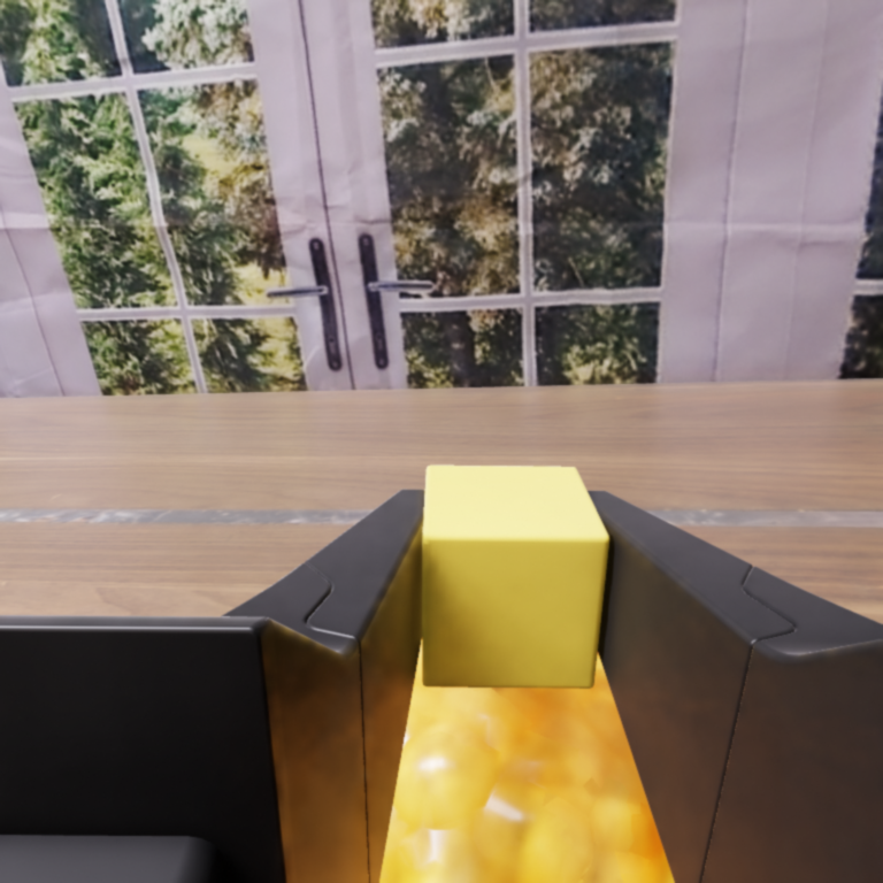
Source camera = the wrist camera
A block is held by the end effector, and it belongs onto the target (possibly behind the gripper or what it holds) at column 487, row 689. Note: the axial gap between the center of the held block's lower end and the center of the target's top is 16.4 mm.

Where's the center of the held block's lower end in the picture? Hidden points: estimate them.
(501, 636)
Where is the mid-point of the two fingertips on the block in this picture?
(490, 521)
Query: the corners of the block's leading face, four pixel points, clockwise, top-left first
(426, 593), (565, 594), (594, 690), (422, 689)
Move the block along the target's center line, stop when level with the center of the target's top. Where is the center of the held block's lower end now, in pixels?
(505, 717)
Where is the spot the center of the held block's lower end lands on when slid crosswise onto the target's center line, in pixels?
(483, 612)
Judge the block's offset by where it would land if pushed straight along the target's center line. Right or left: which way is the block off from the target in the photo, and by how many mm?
Right, 2.8 mm
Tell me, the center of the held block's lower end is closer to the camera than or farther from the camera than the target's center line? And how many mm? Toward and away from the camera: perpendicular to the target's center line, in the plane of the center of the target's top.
Closer, 6.7 mm
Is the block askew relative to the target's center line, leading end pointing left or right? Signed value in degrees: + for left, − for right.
5
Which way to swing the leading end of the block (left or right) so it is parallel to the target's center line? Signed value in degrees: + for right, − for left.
5
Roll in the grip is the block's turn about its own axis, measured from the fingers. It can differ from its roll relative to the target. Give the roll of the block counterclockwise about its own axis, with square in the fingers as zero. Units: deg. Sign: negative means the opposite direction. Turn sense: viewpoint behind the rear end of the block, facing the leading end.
0
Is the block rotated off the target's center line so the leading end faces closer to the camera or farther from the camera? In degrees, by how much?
Closer, 1°
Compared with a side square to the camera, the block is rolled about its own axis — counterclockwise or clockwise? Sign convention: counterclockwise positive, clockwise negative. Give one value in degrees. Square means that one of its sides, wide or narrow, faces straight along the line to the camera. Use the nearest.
6
